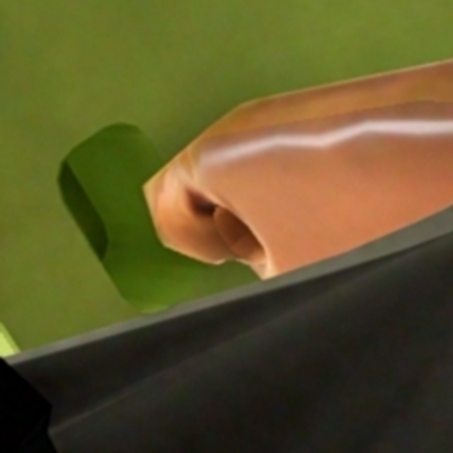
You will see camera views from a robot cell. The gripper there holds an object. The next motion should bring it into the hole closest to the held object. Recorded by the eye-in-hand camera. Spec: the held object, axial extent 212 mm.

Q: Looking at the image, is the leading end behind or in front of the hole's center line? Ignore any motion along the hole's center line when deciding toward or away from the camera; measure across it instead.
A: in front
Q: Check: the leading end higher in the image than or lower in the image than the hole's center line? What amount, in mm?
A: higher, 3 mm
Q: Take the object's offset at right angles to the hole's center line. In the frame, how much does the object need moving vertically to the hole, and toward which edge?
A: 3 mm, toward the bottom edge
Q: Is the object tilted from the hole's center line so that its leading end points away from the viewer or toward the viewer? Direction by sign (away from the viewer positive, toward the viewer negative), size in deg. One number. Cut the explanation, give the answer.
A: -0.7
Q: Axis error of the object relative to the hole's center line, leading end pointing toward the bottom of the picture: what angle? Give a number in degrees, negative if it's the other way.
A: 0.0
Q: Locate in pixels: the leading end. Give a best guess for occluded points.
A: x=163, y=191
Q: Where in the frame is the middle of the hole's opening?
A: x=137, y=218
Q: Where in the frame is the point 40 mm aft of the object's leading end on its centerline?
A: x=400, y=208
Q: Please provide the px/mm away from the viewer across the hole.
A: 7.8
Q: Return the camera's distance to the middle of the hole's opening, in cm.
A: 16.3 cm
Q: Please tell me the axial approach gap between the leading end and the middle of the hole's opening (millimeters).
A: 9 mm
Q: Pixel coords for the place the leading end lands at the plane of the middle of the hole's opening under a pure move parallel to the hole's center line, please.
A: x=121, y=188
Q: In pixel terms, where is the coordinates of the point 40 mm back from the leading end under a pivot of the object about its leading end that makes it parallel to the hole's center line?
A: x=396, y=207
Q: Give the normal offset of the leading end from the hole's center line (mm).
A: 4 mm
